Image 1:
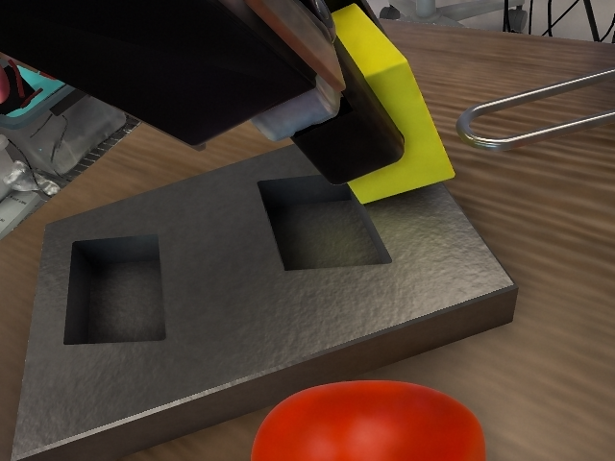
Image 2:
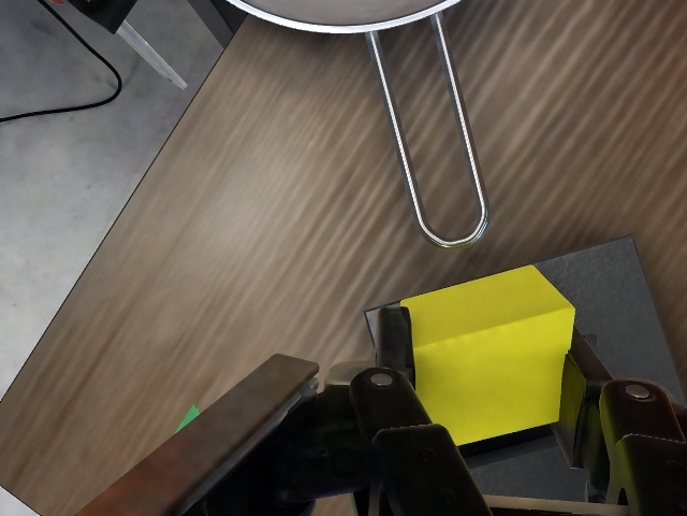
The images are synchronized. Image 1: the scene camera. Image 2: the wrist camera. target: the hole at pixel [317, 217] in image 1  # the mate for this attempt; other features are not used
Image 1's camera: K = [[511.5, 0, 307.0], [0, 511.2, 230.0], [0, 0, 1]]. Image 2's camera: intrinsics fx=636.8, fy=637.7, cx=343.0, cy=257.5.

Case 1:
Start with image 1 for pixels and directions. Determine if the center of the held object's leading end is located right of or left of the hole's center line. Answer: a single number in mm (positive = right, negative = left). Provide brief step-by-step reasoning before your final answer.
Leading end at (384, 154), hole at (317, 217)
Gap along the axis ≈ 4.9 mm
Pushed straight in, it lands at (385, 166)
Its miss has a component of 75.7 px right
Scale that way ≈ 3.25 px/mm
Offset = 75.7 / 3.25 = 23.3 mm
Answer: 23.3
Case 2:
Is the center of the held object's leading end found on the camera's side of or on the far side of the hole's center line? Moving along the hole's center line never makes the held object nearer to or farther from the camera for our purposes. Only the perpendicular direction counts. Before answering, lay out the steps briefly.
Image 1: leading end at (384, 154), hole at (317, 217)
Image 2: leading end at (462, 328), hole at (527, 402)
Let g be the gap along the axis, d the offset away from image 1's camera, and s the offset to the right in image 1
s ≈ 23.2 mm
In image 1 it looks 14.0 mm out along the axis: 0.71 g + 0.7 d - 0.08 s = 14.0
In image 2 it looks -26.8 mm out along the axis: 0.23 g - 0.69 d - 0.69 s = -26.8
Solving: g = 5.2 mm, d = 17.4 mm
Answer: Far side
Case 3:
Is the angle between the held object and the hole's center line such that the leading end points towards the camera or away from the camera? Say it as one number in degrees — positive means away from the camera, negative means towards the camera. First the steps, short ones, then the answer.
If it were straight, the held object would be seen about 50° from end-on
It's seen about 50° from end-on
Its back end leans 50 - 50 = 0°
Answer: 0
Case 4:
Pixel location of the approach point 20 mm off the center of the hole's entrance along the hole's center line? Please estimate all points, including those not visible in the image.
(304, 167)
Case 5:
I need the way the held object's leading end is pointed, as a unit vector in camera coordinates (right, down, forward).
[0.47, 0.57, 0.67]
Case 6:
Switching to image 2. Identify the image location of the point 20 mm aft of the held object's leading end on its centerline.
(471, 353)
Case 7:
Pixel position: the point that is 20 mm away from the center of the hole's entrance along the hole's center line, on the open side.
(541, 414)
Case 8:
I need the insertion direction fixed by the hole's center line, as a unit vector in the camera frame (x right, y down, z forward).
[0.10, 0.06, 0.99]
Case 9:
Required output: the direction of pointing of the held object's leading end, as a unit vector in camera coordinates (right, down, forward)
[0.05, -0.23, 0.97]
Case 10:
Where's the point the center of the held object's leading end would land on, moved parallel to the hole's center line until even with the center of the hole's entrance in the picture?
(460, 327)
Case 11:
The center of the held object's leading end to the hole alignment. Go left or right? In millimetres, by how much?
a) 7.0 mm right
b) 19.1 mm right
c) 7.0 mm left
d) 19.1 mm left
b
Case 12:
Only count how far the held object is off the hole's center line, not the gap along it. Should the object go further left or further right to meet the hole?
right
